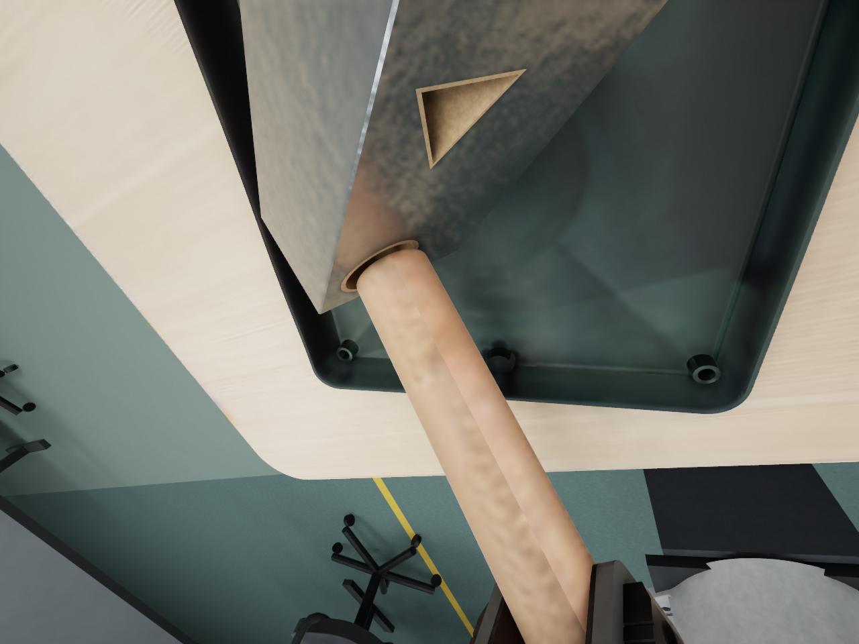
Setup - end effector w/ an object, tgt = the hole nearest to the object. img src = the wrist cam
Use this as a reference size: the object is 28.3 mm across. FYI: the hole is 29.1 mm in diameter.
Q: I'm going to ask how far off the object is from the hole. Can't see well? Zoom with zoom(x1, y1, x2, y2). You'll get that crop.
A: zoom(200, 170, 610, 580)
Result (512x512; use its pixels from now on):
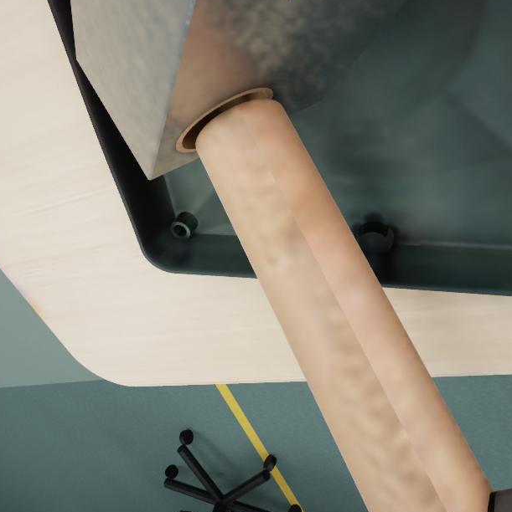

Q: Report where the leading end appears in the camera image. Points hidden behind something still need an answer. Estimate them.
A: (238, 126)

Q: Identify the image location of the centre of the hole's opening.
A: (225, 121)

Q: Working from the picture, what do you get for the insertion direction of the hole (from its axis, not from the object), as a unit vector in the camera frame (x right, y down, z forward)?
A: [-0.53, -0.84, 0.10]

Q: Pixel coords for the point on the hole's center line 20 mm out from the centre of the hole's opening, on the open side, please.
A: (261, 178)

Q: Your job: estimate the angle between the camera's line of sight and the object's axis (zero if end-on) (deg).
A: 65.6

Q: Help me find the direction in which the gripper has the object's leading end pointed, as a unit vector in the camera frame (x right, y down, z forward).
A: [-0.45, -0.86, 0.25]

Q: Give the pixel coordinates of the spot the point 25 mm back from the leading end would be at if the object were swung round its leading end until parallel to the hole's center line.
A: (283, 197)

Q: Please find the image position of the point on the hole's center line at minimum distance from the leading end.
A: (231, 130)

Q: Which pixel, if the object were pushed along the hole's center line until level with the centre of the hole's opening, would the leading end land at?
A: (233, 117)

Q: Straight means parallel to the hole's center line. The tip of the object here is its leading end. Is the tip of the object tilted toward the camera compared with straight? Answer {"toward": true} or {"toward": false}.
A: {"toward": false}

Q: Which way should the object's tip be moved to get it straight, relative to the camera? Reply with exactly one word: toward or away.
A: toward

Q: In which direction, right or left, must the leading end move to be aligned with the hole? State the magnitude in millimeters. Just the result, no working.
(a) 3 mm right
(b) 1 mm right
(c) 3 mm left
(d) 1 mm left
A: c

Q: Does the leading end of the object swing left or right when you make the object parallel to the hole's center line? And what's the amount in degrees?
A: 4.7° left

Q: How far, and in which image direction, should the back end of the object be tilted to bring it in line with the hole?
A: 4.7° to the right

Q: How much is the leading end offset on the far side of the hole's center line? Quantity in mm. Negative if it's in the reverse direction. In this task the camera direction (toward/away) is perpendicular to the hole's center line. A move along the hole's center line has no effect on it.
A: 0
